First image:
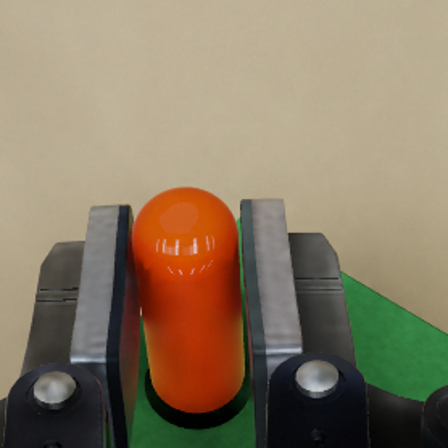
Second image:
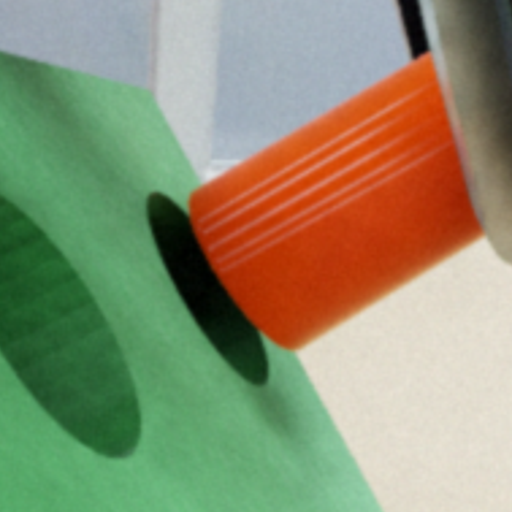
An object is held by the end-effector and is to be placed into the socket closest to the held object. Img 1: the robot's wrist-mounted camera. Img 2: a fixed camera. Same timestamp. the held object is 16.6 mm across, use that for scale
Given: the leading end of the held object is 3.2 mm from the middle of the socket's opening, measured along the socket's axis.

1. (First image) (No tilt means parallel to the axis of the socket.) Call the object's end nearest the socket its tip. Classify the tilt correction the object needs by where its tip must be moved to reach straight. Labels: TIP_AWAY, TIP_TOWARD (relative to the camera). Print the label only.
TIP_TOWARD

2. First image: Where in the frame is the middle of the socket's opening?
(198, 381)

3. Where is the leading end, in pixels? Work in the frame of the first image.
(197, 371)

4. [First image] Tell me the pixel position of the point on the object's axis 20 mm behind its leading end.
(192, 313)

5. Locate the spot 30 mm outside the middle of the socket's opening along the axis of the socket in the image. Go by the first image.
(192, 282)

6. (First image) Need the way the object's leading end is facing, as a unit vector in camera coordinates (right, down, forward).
[0.05, 0.59, 0.81]

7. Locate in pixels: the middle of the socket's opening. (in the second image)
(210, 289)

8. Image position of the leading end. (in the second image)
(243, 273)

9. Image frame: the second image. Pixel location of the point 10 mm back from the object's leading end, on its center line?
(340, 215)

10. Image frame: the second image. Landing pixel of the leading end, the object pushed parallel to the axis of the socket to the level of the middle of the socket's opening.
(210, 290)

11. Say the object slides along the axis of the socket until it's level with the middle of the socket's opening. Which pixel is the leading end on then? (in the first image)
(198, 381)

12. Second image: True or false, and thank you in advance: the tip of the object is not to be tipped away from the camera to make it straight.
True
